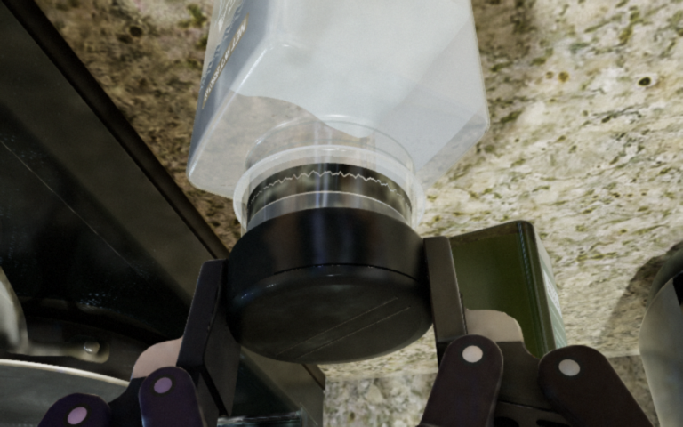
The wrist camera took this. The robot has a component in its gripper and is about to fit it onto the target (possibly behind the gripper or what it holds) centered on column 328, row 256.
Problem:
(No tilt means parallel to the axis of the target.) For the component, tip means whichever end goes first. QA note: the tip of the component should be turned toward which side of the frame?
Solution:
Right
